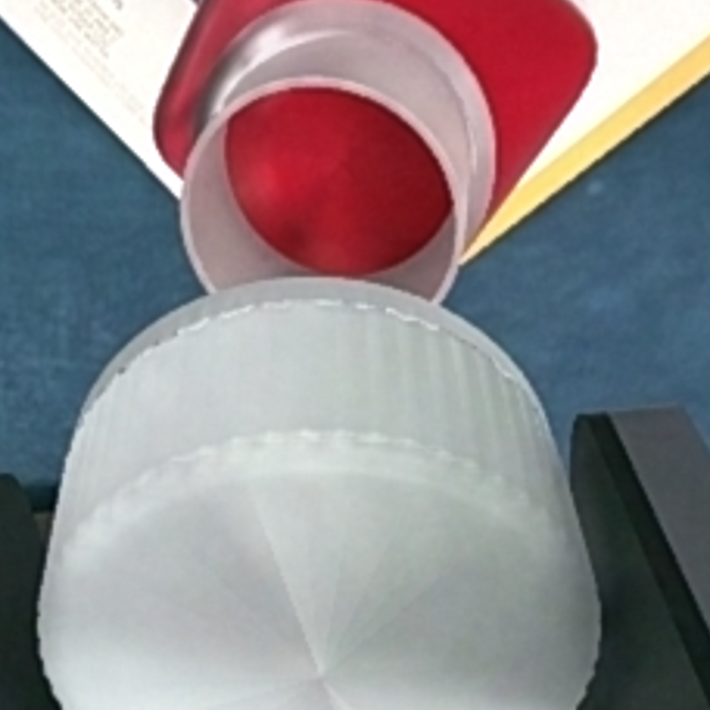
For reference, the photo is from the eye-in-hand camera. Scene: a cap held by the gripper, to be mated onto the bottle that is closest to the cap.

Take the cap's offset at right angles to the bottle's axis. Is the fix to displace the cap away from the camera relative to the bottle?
No

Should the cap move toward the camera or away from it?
toward

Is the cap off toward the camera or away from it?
away

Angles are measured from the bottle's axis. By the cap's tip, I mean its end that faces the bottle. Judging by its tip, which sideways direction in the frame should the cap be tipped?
Right

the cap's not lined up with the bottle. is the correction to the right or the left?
to the left
